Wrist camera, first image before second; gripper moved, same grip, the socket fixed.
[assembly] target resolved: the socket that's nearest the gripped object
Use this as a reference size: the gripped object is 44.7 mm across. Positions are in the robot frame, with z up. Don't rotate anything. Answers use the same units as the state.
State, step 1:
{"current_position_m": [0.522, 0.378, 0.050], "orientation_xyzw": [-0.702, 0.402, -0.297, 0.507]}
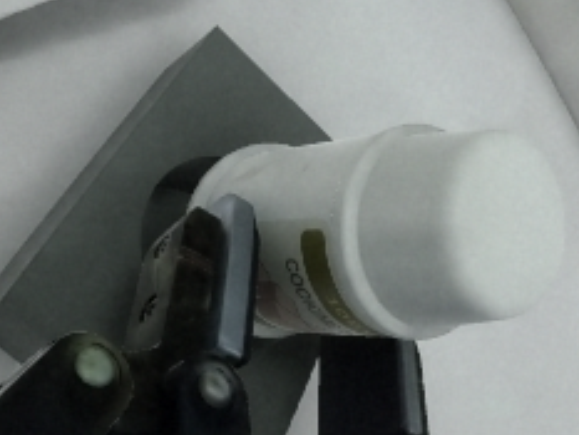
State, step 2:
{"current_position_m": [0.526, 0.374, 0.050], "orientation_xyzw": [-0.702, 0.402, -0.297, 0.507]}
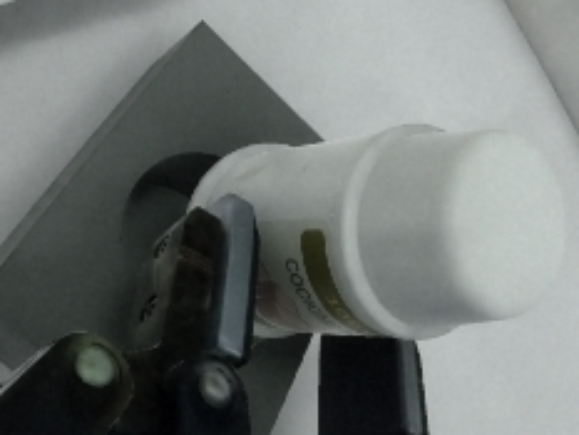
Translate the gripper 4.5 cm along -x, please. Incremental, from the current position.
[-0.045, 0.000, 0.000]
